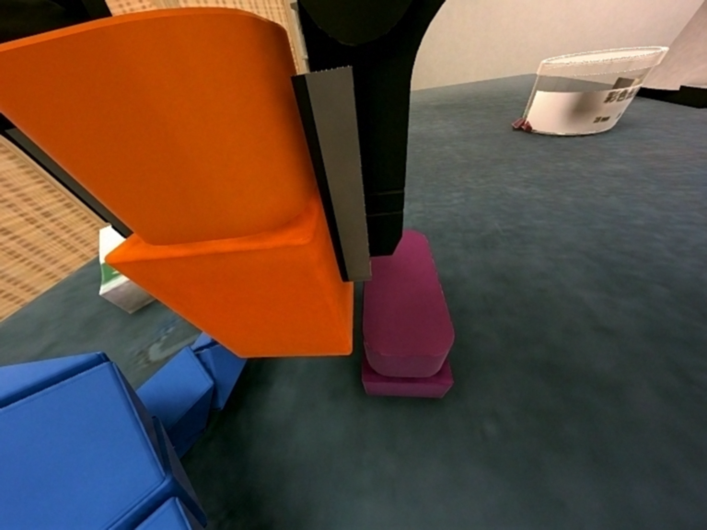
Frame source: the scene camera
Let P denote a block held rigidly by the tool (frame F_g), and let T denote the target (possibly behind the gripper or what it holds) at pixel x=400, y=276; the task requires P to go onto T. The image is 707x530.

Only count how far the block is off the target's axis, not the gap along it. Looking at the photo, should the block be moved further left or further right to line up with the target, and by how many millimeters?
Further right, 32 mm
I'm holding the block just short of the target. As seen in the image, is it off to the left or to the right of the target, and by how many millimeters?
To the left, 32 mm
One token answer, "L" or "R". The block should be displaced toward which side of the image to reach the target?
R
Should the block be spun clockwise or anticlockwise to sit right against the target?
clockwise
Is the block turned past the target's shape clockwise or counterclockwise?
counterclockwise
